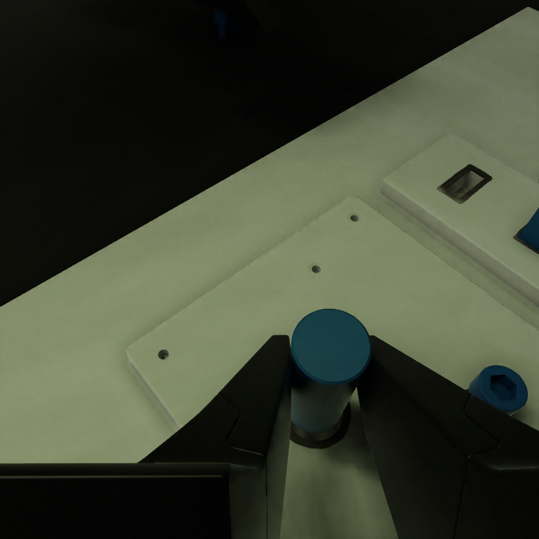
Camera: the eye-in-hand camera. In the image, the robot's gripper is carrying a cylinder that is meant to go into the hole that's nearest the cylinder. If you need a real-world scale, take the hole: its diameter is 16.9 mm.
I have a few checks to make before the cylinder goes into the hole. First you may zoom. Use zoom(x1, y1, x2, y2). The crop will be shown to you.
zoom(210, 290, 400, 480)
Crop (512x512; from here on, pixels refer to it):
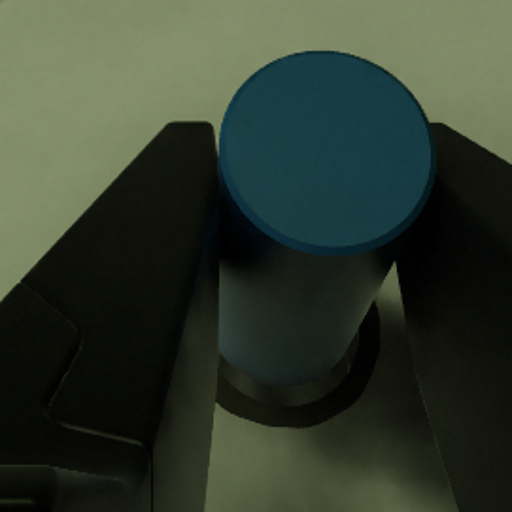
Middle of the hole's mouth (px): [281, 326]
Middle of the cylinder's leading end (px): [280, 310]
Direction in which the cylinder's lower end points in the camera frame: [0.01, 0.50, 0.86]
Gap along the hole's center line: 4.6 mm
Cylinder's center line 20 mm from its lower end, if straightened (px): [300, 238]
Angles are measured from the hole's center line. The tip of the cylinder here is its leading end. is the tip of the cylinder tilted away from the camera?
yes
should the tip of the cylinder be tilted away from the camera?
no
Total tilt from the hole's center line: 6°
